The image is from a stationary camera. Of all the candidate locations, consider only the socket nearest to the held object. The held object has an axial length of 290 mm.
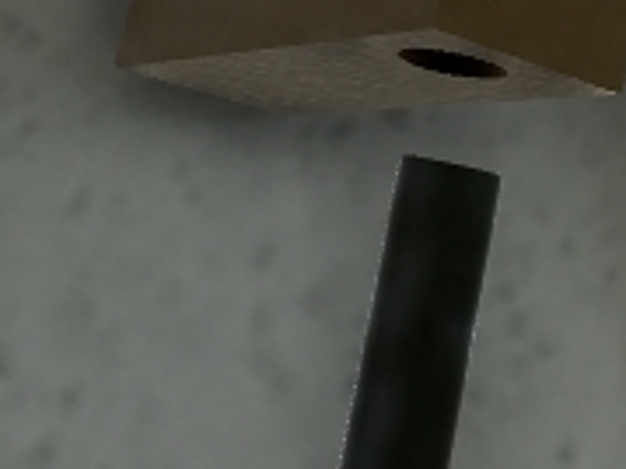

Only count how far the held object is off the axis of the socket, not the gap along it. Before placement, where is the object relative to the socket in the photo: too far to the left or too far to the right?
It's too far to the right.
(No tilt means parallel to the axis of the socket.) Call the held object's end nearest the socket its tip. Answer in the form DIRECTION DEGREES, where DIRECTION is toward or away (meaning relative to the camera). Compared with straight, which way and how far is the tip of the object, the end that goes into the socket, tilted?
toward 7.6
